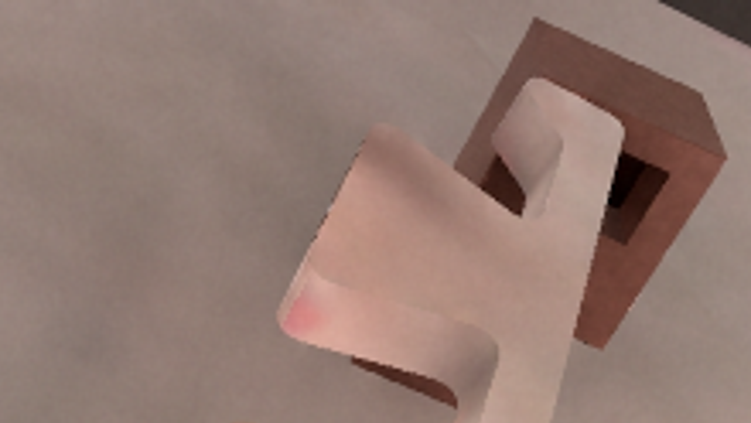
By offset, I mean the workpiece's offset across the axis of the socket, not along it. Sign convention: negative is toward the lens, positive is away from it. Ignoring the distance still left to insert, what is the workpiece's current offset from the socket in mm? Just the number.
-12
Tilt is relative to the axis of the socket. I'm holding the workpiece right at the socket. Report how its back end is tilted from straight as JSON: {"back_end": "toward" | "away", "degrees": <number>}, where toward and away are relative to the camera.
{"back_end": "away", "degrees": 11}
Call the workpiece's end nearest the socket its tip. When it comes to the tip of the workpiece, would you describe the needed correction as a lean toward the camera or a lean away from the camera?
Away
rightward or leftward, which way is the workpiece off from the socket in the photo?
leftward
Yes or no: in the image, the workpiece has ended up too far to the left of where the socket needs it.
Yes
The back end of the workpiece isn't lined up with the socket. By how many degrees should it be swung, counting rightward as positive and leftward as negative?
+13°
